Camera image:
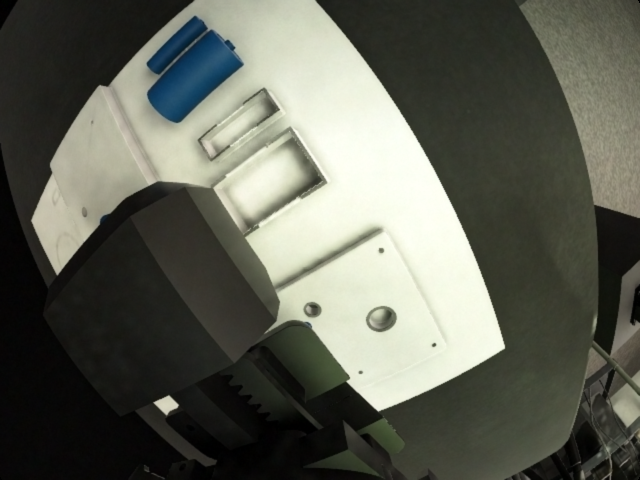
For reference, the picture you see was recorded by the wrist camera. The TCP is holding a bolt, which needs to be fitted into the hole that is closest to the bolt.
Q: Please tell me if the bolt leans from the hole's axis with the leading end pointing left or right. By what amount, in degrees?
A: Unclear from this view: probably between 13° left and 26° right. I'd look again from closer, or from another side.
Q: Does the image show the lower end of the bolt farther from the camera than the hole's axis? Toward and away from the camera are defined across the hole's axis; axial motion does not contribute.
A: yes
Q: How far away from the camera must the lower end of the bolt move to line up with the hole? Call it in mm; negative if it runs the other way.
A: -4
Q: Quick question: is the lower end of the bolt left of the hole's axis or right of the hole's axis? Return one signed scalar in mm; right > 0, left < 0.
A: -2
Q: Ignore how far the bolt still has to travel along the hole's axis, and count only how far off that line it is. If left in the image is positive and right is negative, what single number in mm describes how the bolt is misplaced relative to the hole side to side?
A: +2 mm
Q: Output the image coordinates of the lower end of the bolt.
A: (305, 326)
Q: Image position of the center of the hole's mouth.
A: (312, 309)
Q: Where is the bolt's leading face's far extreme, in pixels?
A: (304, 331)
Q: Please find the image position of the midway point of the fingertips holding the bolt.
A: (302, 344)
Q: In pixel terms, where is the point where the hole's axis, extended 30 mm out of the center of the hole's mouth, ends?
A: (307, 334)
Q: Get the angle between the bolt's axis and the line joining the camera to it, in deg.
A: 35
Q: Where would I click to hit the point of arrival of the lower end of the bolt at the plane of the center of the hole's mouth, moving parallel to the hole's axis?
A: (308, 314)
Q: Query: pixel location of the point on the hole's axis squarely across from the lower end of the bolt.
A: (309, 321)
